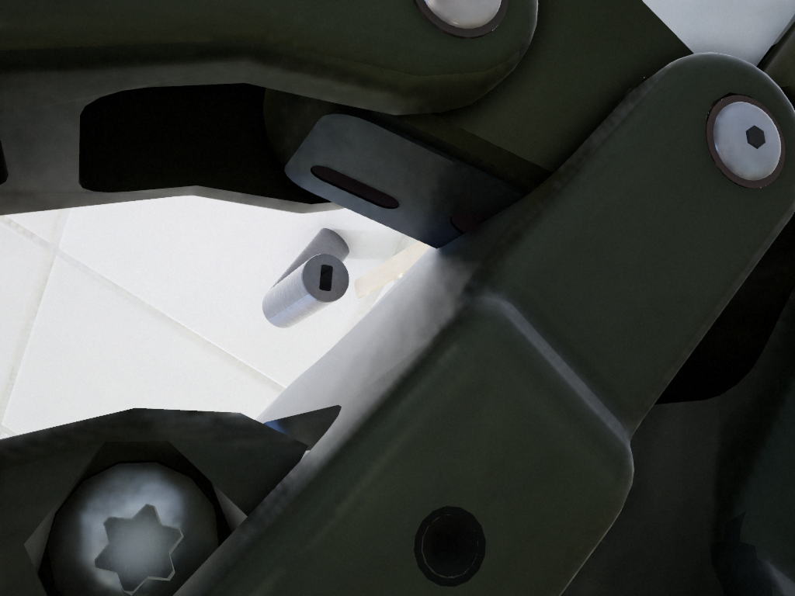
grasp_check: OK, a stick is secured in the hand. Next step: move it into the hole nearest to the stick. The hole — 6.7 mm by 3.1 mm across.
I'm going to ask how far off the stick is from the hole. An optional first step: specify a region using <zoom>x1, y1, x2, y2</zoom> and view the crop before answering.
<zoom>280, 210, 420, 350</zoom>
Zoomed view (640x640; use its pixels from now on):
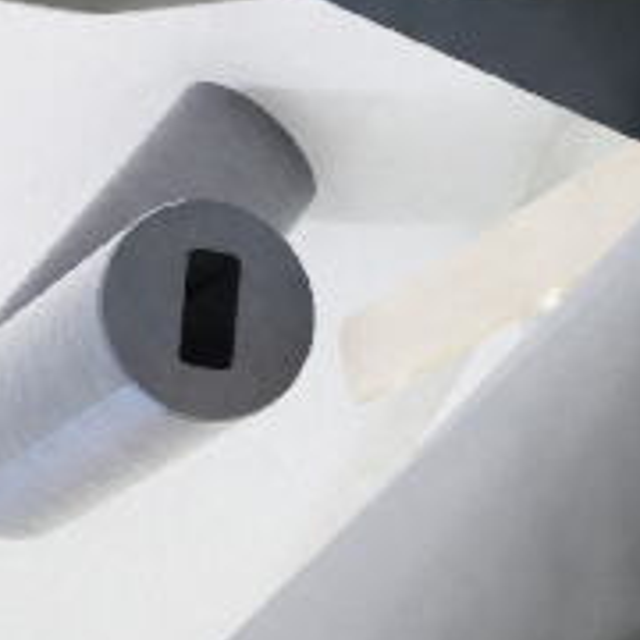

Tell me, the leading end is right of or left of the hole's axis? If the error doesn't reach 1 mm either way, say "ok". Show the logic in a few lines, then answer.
Leading end at (352,363), hole at (210,309)
Gap along the axis ≈ 2.5 mm
Pushed straight in, it lands at (336,372)
Its miss has a component of 127.7 px right
Scale that way ≈ 17.16 px/mm
Offset = 127.7 / 17.16 = 7.4 mm
Answer: Right

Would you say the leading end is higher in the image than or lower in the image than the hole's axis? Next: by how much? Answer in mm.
2.9 mm lower

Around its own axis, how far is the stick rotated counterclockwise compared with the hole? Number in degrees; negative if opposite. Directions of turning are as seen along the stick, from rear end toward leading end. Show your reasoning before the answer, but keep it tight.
Across its leading end, its midline runs from (347,321) to (357,406)
Matched to the hole, that would run from (356,321) to (348,405)
So it's rolled about 13° counterclockwise
Answer: 13

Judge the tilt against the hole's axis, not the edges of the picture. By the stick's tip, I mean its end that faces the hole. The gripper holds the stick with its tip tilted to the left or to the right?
The tip is tilted to the right.

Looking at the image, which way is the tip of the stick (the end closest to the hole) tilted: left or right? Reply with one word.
right

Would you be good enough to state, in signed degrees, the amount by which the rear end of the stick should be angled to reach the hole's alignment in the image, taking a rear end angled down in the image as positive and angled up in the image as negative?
-2°

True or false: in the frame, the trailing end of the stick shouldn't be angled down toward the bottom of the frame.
True

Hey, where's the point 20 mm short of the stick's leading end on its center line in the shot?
(473,292)

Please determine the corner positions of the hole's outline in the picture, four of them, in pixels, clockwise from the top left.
(188,246), (242,255), (231,372), (177,363)

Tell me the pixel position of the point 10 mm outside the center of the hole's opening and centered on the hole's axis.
(271,268)

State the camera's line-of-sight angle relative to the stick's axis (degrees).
21

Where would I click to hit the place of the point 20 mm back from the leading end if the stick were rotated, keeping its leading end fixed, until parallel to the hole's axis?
(492,282)
